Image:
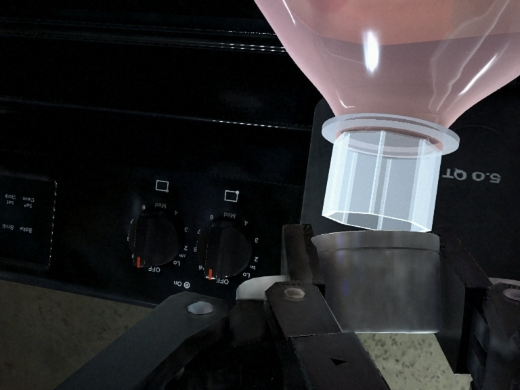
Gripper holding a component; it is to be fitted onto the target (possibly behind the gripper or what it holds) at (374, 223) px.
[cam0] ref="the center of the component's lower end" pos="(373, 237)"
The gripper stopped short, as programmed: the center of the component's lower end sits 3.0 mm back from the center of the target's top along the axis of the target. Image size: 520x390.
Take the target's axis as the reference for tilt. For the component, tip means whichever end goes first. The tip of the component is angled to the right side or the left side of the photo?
It is angled to the left side.
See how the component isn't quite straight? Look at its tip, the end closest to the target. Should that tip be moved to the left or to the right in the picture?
Right
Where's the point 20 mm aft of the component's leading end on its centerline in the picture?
(376, 318)
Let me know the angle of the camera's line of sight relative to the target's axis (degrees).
81°
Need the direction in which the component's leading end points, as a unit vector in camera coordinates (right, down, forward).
[0.00, -0.98, 0.22]
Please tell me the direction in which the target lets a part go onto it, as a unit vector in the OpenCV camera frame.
[0.17, -0.97, 0.18]
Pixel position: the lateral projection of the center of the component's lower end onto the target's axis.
(372, 235)
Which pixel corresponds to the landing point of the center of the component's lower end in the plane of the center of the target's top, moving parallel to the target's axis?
(374, 226)
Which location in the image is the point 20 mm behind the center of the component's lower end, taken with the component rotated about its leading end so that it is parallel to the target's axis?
(361, 317)
